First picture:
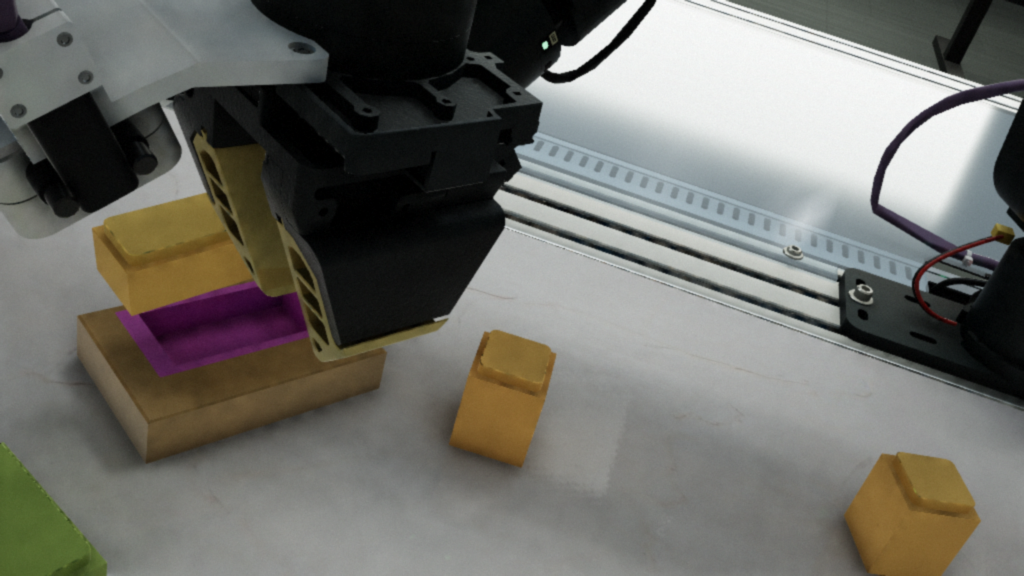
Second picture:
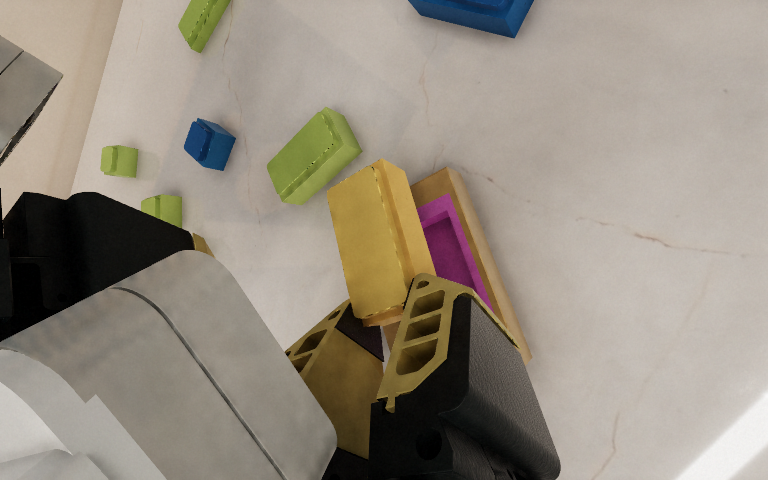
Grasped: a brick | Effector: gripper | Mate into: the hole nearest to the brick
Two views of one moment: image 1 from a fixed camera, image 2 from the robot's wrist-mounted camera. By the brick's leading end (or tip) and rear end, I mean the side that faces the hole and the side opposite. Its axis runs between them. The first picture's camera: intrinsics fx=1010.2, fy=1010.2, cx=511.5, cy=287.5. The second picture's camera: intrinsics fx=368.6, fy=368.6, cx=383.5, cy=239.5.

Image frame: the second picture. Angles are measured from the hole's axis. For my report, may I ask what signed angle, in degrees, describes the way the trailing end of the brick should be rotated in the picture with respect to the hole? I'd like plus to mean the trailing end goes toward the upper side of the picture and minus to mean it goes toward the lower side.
-6°
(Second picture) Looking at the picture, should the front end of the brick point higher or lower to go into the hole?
higher
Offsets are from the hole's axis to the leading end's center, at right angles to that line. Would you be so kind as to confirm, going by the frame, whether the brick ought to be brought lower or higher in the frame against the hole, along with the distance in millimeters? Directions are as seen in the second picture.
Lower, 18.4 mm
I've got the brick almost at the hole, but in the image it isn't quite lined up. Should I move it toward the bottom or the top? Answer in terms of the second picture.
bottom
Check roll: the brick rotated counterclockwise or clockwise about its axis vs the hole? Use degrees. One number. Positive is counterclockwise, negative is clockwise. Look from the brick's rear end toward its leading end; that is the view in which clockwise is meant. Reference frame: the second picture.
0
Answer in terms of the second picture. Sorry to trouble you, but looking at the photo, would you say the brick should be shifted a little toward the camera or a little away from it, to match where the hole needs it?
toward
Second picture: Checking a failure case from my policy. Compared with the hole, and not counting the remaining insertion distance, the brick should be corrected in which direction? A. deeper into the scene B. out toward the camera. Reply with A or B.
B
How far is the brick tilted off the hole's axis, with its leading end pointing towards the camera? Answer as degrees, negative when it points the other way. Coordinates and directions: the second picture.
0
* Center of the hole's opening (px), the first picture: (234,319)
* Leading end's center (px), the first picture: (196,268)
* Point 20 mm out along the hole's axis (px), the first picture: (238,281)
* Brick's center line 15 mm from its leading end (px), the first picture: (194,236)
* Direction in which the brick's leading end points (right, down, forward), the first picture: [-0.14, 0.79, 0.60]
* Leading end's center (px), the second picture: (394,247)
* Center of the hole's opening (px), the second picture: (439,282)
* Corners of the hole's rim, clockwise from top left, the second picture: (392,235), (447,210), (494,338), (431,355)
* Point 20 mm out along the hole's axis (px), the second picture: (422,285)
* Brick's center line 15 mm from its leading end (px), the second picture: (375,243)
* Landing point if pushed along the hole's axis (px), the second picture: (425,248)
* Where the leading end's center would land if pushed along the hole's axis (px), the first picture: (190,332)
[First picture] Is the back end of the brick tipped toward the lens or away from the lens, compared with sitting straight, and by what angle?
Toward the lens, 2°
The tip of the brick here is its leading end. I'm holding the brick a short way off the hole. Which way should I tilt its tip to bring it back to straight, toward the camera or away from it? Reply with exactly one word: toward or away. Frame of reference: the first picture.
toward
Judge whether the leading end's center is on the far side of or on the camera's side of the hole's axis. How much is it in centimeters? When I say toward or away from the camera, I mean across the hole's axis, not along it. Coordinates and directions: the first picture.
Camera's side, 1.04 cm
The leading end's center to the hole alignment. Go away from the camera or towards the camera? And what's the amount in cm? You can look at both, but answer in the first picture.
Away, 1.04 cm
